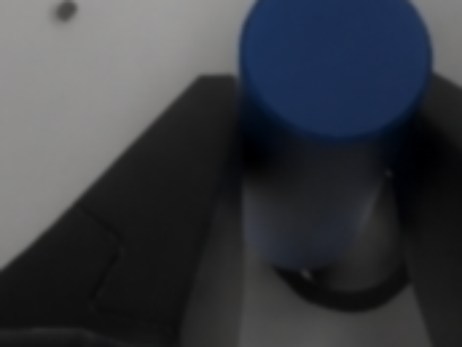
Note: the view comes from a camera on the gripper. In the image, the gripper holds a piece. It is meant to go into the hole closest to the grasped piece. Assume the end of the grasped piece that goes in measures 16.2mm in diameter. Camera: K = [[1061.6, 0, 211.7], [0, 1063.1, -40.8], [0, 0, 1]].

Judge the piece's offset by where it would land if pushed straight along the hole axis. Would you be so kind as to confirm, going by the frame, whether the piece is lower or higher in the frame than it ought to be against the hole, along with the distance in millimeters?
Higher, 1.4 mm
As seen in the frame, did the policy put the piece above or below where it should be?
Above
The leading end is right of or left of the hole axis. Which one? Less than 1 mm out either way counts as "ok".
Left
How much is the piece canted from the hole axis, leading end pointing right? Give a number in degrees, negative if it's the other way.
-17
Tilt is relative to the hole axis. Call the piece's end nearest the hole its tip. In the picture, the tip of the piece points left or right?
left
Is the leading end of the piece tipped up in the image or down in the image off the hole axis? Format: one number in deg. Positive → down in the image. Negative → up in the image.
+3
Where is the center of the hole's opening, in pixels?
[346, 221]
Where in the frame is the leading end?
[299, 205]
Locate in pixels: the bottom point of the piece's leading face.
[301, 272]
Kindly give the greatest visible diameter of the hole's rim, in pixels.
138 px
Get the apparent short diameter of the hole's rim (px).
133 px
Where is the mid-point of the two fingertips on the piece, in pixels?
[299, 119]
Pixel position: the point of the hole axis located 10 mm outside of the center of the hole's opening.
[329, 204]
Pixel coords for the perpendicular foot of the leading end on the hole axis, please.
[339, 214]
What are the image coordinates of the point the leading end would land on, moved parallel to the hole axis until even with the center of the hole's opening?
[306, 212]
